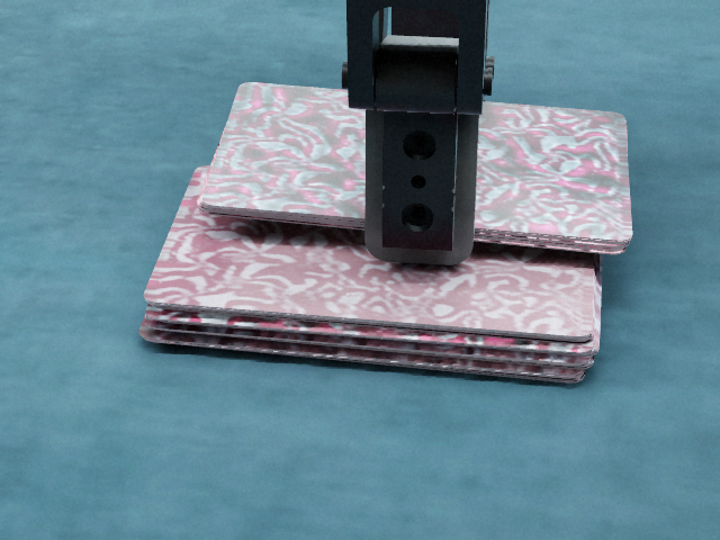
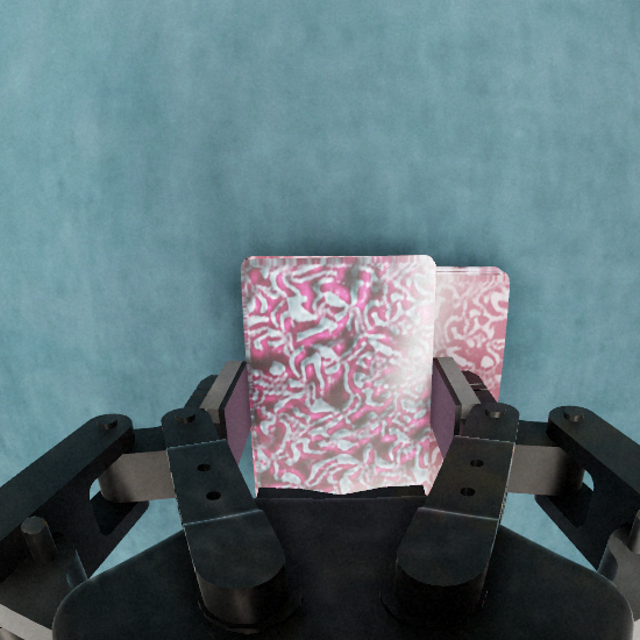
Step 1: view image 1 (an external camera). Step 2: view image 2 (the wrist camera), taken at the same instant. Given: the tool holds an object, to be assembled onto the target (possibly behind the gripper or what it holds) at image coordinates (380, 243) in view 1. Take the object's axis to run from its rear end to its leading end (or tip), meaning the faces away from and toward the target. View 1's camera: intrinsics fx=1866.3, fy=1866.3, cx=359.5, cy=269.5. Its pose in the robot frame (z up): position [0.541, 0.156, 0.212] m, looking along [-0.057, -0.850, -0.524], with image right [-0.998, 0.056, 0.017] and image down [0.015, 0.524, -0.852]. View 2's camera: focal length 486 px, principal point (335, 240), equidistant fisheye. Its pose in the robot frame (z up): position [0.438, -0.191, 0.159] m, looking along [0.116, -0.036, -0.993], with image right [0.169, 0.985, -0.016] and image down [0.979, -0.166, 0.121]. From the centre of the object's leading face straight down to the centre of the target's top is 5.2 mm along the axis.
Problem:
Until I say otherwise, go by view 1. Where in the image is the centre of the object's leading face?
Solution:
(420, 167)
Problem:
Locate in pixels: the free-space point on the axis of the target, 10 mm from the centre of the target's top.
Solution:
(381, 202)
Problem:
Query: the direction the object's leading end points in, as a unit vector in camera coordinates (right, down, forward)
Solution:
[-0.05, 0.85, 0.53]
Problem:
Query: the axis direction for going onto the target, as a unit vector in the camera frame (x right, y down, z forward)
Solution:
[-0.02, 0.85, 0.52]
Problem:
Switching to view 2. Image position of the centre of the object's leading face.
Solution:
(339, 396)
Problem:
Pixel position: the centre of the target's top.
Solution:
(414, 405)
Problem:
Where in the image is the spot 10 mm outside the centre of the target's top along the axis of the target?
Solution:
(419, 418)
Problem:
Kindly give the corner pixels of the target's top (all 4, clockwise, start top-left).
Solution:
(327, 272), (511, 273), (482, 504), (326, 510)
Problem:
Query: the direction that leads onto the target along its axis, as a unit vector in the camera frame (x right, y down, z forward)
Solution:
[0.02, -0.12, 0.99]
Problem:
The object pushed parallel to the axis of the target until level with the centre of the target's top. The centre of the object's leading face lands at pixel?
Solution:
(339, 390)
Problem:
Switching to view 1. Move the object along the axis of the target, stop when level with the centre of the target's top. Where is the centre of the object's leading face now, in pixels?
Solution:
(419, 187)
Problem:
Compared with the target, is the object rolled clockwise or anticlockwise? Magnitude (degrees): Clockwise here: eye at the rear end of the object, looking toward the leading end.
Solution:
1 degree anticlockwise
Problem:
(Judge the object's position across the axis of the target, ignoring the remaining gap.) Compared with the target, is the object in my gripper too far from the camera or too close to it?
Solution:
It's too far from the camera.
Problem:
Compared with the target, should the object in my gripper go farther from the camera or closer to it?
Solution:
It should go closer to the camera.
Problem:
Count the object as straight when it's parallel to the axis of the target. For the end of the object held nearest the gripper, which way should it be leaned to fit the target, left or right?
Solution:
left
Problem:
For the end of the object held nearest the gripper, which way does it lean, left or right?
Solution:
right
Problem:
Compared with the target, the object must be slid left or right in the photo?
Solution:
Left
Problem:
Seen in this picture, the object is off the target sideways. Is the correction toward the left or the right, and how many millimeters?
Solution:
Toward the left, 7.9 mm
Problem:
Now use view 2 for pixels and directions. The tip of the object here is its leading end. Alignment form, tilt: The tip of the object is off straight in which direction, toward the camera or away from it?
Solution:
The tip is off straight by 2° away from the camera.
